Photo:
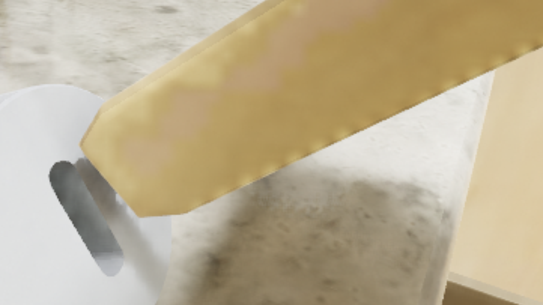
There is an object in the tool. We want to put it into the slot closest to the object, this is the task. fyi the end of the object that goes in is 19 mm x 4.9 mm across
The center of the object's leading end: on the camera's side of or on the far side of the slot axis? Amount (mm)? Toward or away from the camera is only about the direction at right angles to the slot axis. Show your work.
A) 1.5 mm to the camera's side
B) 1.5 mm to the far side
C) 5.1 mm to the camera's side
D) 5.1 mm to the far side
Leading end at (112, 179), slot at (88, 220)
Gap along the axis ≈ 4.7 mm
Pushed straight in, it lands at (89, 182)
Its miss has a component of 7.2 px away from the camera
Scale that way ≈ 4.88 px/mm
Offset = 7.2 / 4.88 = 1.5 mm
So: B

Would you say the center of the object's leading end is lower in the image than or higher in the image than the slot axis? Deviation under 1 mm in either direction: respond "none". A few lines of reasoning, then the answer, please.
Leading end at (112, 179), slot at (88, 220)
Gap along the axis ≈ 4.7 mm
Pushed straight in, it lands at (89, 182)
Its miss has a component of 38.0 px up in the image
Scale that way ≈ 6.64 px/mm
Offset = 38.0 / 6.64 = 5.7 mm
So: higher

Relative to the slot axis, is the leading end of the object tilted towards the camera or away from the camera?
away

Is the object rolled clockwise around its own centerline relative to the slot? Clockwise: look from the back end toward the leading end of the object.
no

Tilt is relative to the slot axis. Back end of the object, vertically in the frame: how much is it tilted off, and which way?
14°, up

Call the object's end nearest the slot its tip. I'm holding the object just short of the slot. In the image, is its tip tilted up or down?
Down

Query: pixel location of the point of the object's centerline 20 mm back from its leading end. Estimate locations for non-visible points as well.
(205, 127)

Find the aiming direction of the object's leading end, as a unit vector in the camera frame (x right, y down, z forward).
[-0.78, 0.25, 0.57]

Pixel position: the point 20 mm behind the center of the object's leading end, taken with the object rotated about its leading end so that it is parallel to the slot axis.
(225, 163)
